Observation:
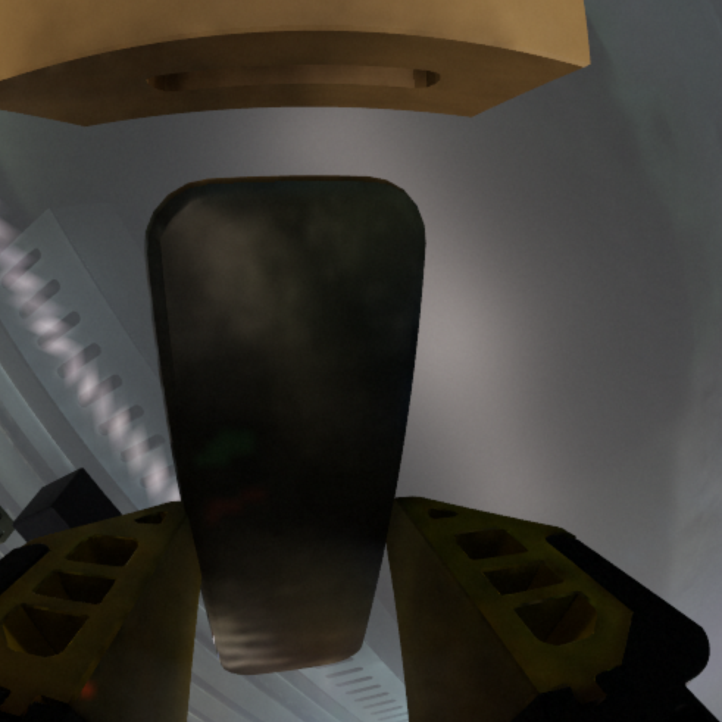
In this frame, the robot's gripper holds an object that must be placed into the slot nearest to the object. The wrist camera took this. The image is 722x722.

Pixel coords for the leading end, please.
[290, 175]
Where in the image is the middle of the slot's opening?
[292, 74]
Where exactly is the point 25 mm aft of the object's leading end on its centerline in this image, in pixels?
[291, 333]
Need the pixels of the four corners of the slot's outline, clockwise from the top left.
[138, 78], [447, 72], [429, 89], [162, 92]
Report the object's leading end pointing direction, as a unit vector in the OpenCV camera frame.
[-0.02, -0.91, -0.41]
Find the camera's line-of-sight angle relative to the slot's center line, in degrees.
74
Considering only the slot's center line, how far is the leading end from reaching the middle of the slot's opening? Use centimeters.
1.8 cm
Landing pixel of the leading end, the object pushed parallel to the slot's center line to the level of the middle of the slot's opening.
[289, 59]
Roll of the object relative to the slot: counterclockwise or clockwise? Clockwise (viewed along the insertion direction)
Clockwise
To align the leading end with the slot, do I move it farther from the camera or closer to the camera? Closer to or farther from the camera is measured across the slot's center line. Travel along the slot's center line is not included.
Farther
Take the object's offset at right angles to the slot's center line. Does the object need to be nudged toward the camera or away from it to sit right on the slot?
Away from it
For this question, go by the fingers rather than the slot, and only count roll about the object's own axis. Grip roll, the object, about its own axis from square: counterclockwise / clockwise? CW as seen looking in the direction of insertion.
Clockwise
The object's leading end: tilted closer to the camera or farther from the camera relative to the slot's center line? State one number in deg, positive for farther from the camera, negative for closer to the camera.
-4
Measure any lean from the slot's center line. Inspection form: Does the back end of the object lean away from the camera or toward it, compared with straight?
The back end leans 4° away from the camera.
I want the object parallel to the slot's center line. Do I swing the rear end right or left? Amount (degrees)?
0 degrees
